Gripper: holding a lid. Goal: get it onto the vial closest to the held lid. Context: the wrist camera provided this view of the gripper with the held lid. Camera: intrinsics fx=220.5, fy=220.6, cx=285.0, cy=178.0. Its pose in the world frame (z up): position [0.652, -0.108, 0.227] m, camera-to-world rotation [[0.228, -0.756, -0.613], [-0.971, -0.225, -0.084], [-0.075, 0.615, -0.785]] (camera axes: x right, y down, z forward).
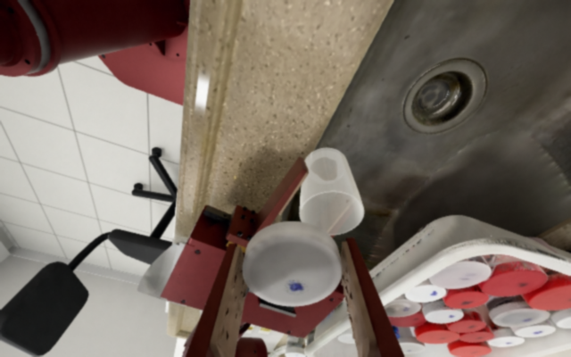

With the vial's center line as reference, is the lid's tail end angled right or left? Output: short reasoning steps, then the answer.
Leading end at (291, 258)
10 mm back along its center line: (292, 276)
If it were straight, that would be at (290, 279)
The difference has a component of 1.8 px right
At about 2.33 px/mm, that's 1.8 / 2.33 = 0.8 mm
Its tail end leans asin(0.8 / 10) = 5° that way, so its leading end points left
Final answer: Right
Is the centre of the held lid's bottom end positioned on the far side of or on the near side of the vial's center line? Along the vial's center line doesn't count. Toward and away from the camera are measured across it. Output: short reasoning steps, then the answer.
Leading end at (291, 258), vial at (331, 215)
Gap along the axis ≈ 37.7 mm
Pushed straight on, it lands at (295, 202)
Its miss has a component of 13.8 px to the near side
Scale that way ≈ 1.15 px/mm
Offset = 13.8 / 1.15 = 12.0 mm
Final answer: Near side
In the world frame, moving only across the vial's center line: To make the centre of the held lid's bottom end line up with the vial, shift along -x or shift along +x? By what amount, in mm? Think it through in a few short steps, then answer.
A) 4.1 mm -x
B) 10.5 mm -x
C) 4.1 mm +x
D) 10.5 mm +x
Move right ≈ 21.6 mm, along [0.33, -0.94, 0.00]
Move to the far side ≈ 11.9 mm, along [-0.94, -0.33, 0.00]
x: 21.6 × 0.33 + 11.9 × -0.94 = -4.1 mm
Final answer: A
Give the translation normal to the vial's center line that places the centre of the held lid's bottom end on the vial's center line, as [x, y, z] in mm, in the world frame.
[-4.2, -24.3, 0.0]
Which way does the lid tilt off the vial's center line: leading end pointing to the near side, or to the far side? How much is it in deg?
12° to the far side
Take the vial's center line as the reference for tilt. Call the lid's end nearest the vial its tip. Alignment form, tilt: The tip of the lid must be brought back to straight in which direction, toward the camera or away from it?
The tip must be brought back 12° toward the camera.
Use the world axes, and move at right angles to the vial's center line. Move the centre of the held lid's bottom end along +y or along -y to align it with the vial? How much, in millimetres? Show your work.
Move right ≈ 21.6 mm, along [0.33, -0.94, 0.00]
Move to the far side ≈ 11.9 mm, along [-0.94, -0.33, 0.00]
y: 21.6 × -0.94 + 11.9 × -0.33 = -24.2 mm
Final answer: 24.2 mm -y
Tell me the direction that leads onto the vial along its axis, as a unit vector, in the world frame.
[0.00, 0.00, -1.00]
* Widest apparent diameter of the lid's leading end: 94 px
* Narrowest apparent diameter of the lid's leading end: 70 px
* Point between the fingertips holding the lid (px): (292, 259)
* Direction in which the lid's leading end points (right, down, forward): [0.02, -0.43, 0.90]
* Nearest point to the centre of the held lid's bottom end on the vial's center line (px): (338, 273)
